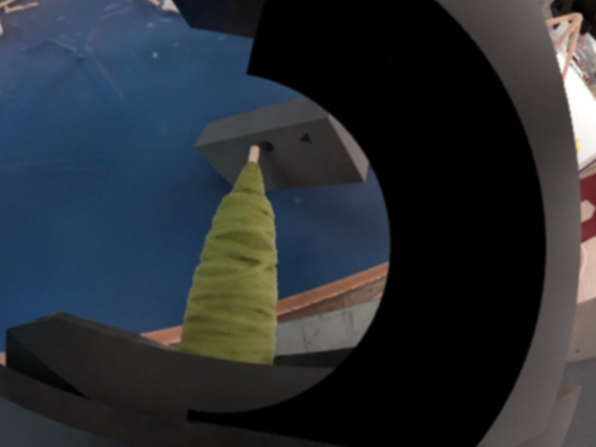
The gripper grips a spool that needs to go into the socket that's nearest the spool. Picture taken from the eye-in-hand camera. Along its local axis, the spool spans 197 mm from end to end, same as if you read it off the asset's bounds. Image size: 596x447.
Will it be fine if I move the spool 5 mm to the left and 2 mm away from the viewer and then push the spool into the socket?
No. That move goes the wrong way. Tilt the spool's back end 13° to the left, pivoting on its leading end. Move the spool 5 mm to the right and 2 mm away from the viewer. Then push it straight in.

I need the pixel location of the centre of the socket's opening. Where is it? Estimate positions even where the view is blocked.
x=266, y=146

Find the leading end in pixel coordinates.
x=255, y=147

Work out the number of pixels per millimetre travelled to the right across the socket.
2.0

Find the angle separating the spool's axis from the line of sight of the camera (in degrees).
54

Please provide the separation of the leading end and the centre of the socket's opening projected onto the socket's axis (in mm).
5

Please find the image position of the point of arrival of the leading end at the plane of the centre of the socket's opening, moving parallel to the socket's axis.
x=258, y=140

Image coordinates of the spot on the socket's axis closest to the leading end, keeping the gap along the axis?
x=262, y=153
